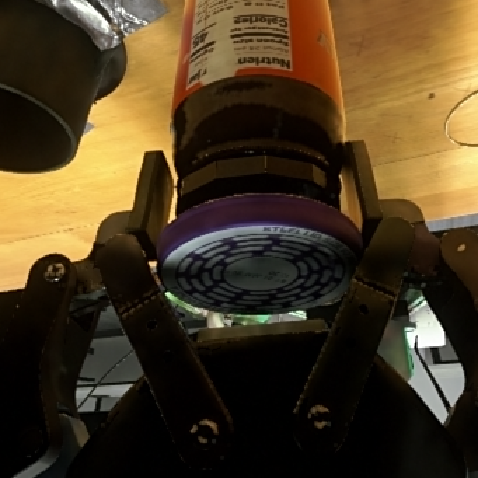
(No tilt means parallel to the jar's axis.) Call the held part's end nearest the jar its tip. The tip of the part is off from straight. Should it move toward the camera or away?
toward

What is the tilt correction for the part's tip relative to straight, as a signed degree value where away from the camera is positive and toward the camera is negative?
-8°

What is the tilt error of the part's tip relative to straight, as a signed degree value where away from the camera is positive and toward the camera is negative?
+8°

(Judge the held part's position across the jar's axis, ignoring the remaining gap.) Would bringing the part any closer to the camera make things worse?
Yes
